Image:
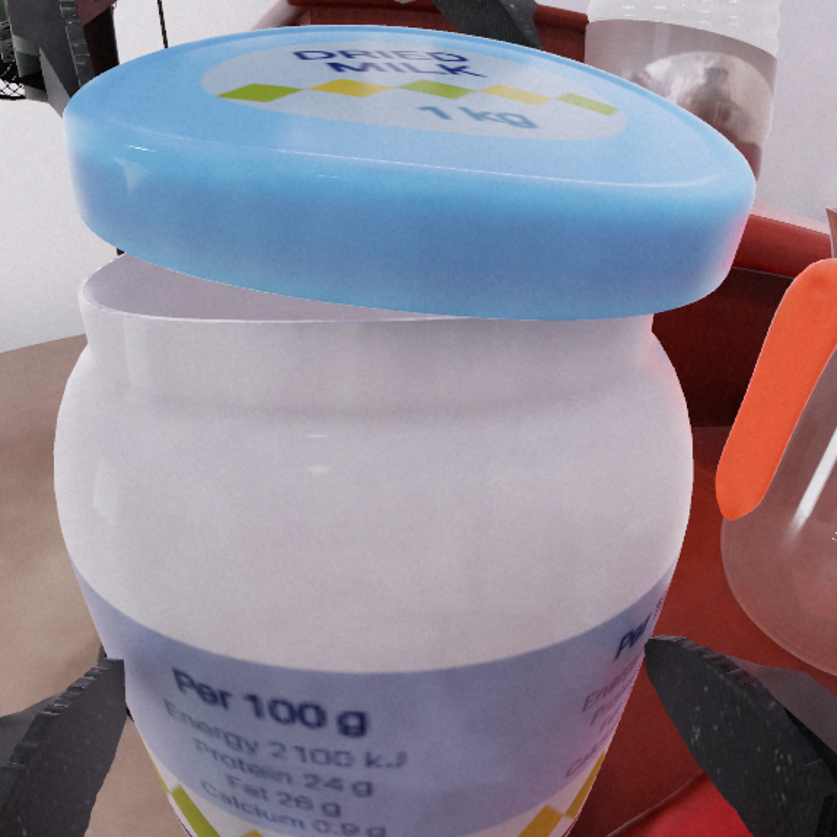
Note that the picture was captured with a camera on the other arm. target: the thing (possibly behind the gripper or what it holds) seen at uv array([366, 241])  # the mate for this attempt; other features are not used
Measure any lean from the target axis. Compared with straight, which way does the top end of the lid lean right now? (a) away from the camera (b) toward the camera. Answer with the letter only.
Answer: b
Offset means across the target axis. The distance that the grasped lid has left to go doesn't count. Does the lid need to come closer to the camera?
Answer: No.
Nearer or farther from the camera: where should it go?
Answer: farther
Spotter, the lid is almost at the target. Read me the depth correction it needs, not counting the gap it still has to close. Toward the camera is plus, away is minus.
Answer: -3 mm
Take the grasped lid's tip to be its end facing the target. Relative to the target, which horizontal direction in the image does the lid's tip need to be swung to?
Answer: Right
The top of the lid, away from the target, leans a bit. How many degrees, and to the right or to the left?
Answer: 5° to the right
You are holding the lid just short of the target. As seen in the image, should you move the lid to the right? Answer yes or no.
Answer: No
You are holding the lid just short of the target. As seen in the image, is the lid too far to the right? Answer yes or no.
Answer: Yes
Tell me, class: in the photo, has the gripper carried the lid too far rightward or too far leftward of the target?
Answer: It has carried it too far rightward.
